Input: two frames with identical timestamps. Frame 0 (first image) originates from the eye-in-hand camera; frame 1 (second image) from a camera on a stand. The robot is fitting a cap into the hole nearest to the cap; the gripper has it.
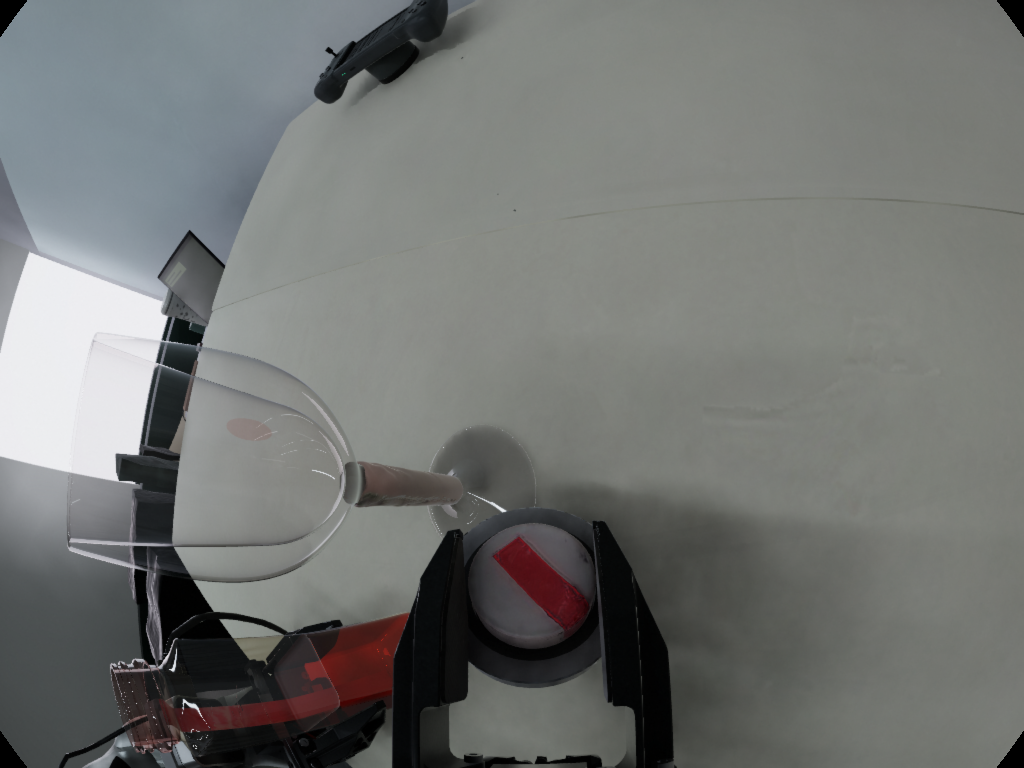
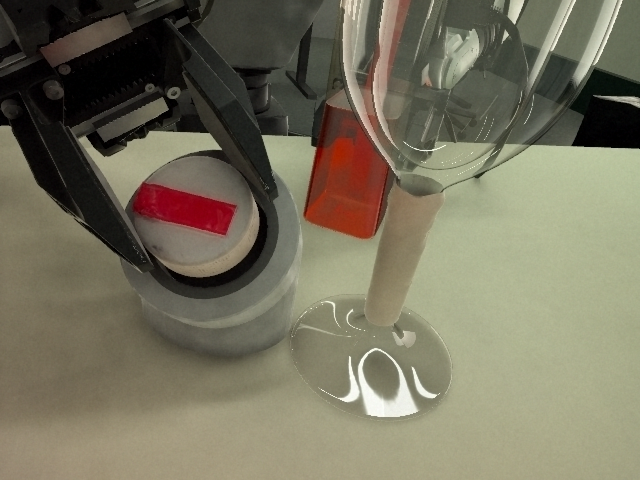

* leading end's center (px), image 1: [533, 592]
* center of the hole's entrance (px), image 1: [533, 589]
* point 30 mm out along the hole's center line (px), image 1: [531, 556]
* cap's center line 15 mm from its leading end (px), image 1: [531, 576]
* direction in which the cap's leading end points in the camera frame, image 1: [0.08, 0.72, 0.69]
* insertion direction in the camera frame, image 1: [0.06, 0.71, 0.70]
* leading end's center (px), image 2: [203, 223]
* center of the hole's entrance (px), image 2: [208, 229]
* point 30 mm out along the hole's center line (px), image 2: [183, 196]
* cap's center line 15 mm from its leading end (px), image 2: [192, 207]
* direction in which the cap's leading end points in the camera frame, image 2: [-0.01, 0.31, 0.95]
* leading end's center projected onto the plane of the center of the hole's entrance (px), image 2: [205, 225]
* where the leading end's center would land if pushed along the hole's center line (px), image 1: [533, 594]

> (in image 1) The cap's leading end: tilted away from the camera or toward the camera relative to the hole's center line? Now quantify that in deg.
toward, 1°

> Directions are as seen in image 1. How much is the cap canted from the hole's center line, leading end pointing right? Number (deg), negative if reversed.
1

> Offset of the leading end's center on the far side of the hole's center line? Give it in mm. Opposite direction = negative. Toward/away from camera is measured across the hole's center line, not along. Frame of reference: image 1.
-2

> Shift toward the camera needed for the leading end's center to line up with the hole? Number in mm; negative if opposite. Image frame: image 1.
-2

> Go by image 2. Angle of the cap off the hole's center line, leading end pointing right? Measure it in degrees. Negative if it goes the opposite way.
-1
